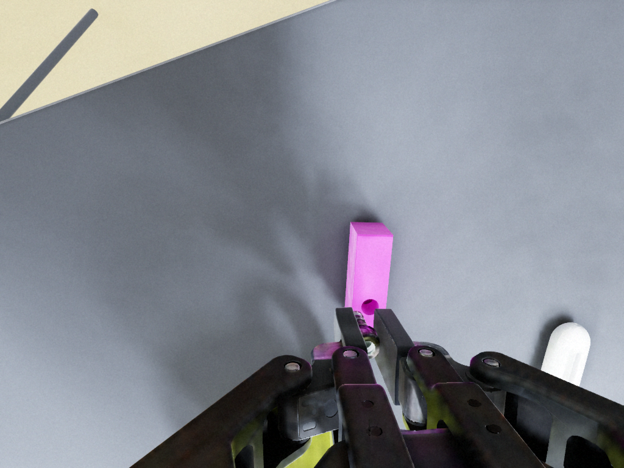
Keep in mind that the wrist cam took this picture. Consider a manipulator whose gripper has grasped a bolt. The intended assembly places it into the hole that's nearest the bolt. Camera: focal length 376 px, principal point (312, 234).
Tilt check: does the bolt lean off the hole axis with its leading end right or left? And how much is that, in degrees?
Hard to tell from this view: probably between 16° left and 13° right. A closer look or another angle would help.

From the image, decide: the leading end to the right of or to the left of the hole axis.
left

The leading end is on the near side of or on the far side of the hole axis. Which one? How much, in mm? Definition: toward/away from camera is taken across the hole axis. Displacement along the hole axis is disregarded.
far side, 0.1 mm

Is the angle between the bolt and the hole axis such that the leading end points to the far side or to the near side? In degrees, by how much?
Unclear from this view: probably between 9° to the near side and 20° to the far side. A closer look or another angle would help.
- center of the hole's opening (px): (370, 307)
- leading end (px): (355, 318)
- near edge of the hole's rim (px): (367, 299)
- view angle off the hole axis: 29°
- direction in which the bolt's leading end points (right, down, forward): [-0.09, -0.30, 0.95]
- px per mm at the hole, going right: 2.1
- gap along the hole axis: 5.1 mm
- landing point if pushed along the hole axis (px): (353, 312)
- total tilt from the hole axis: 3°
